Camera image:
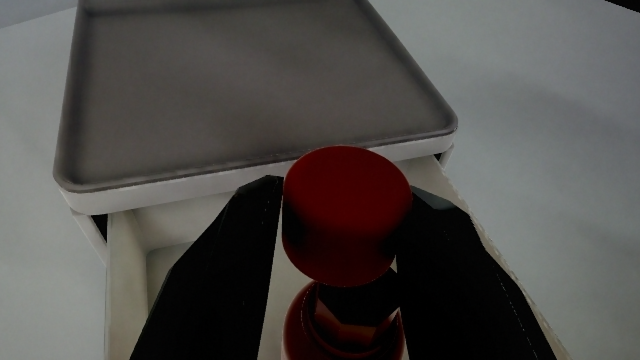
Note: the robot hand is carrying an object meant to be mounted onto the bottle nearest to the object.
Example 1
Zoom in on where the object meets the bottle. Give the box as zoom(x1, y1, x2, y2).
zoom(190, 110, 440, 360)
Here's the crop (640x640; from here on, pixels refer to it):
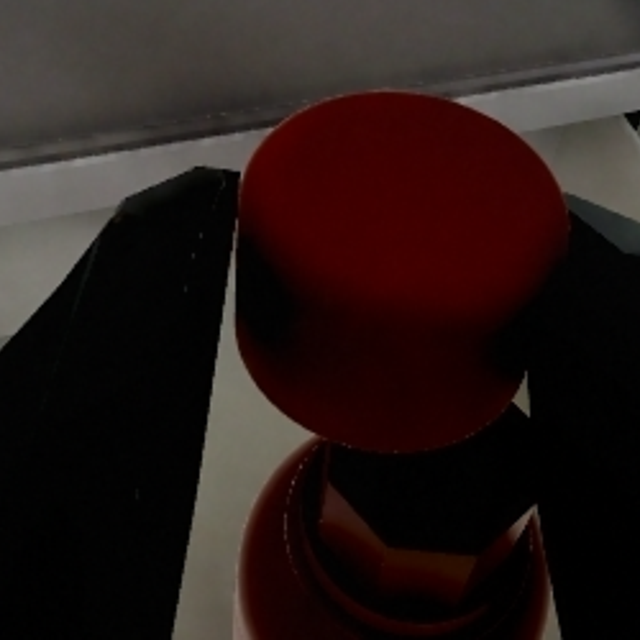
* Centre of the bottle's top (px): (434, 448)
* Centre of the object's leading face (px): (382, 325)
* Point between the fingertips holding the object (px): (391, 198)
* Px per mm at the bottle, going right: 9.0
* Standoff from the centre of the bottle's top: 16.8 mm
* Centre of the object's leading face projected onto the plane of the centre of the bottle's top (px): (365, 405)
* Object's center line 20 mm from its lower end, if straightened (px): (408, 201)
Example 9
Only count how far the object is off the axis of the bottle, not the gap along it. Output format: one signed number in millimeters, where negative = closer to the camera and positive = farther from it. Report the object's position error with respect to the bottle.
2.7
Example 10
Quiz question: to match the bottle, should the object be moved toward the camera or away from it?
Toward it
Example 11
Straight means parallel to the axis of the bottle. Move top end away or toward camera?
toward
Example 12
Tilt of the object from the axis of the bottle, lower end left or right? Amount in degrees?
Right, 1.1 degrees
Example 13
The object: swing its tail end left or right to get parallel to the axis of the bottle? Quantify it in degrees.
Right, 1.1 degrees
